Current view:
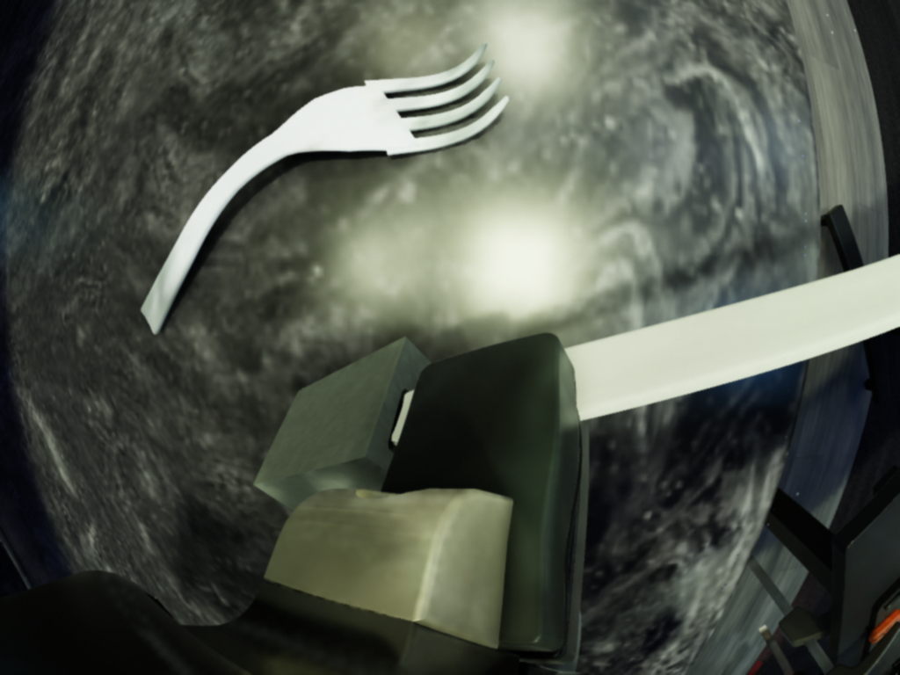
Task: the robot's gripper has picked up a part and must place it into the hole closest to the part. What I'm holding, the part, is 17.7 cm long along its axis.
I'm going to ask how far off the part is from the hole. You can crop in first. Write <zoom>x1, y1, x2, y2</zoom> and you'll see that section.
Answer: <zoom>210, 120, 750, 660</zoom>
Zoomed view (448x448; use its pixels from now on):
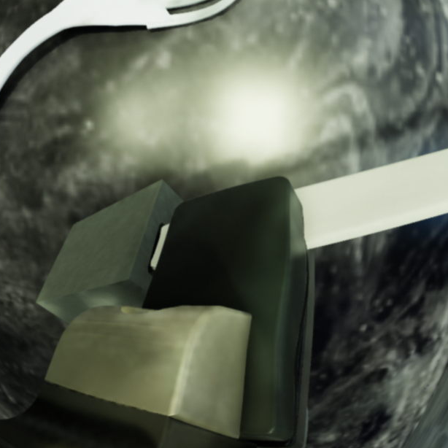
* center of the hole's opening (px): (160, 250)
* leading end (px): (160, 249)
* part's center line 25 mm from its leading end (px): (284, 224)
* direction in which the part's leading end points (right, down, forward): [-0.85, 0.25, 0.46]
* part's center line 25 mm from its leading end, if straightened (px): (276, 207)
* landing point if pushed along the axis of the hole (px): (141, 255)
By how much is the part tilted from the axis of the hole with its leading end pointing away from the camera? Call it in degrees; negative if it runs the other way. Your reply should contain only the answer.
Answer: -3
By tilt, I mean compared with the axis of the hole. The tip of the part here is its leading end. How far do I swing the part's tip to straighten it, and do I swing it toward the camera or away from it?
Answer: 3°, away from the camera
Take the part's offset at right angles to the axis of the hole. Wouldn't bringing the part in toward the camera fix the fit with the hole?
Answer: No
